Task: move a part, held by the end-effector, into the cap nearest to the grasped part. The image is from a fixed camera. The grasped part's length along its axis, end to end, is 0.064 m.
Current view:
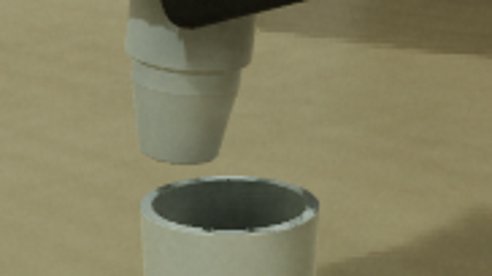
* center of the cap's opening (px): [228, 203]
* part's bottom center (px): [177, 156]
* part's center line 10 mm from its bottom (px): [189, 43]
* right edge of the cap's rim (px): [306, 203]
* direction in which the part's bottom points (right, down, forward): [-0.04, 0.93, 0.36]
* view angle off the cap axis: 71°
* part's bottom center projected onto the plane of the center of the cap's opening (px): [178, 198]
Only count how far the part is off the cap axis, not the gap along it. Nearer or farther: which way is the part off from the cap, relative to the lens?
Farther
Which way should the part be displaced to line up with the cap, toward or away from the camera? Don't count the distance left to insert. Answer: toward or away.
toward
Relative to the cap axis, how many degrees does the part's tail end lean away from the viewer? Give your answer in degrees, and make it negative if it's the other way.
-2
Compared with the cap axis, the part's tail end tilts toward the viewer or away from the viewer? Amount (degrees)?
toward, 2°
